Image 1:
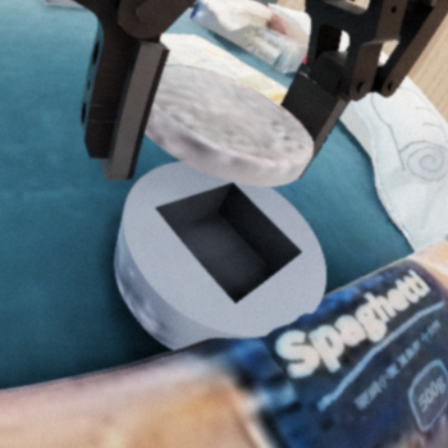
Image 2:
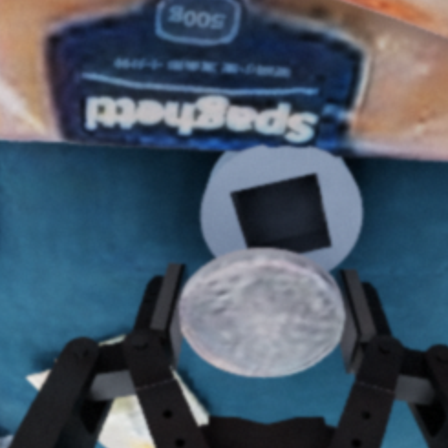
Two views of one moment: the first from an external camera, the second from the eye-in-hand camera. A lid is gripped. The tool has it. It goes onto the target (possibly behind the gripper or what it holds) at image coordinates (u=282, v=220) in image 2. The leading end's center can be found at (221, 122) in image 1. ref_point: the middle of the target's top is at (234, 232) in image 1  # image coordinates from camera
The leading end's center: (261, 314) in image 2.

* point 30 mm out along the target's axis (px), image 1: (291, 143)
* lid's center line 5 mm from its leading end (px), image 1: (227, 109)
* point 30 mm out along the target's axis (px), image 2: (288, 268)
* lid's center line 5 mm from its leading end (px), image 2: (261, 323)
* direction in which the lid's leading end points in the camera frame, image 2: [-0.08, -0.39, 0.92]
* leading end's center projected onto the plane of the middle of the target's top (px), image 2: (260, 293)
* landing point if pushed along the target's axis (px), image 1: (206, 153)

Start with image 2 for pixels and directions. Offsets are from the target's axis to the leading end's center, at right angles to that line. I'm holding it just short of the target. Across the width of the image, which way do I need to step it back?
To the right.

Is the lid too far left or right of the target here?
left

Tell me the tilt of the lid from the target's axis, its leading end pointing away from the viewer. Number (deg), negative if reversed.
-1

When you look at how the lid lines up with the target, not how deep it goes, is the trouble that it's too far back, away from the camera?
Yes

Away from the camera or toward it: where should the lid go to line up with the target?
Toward it
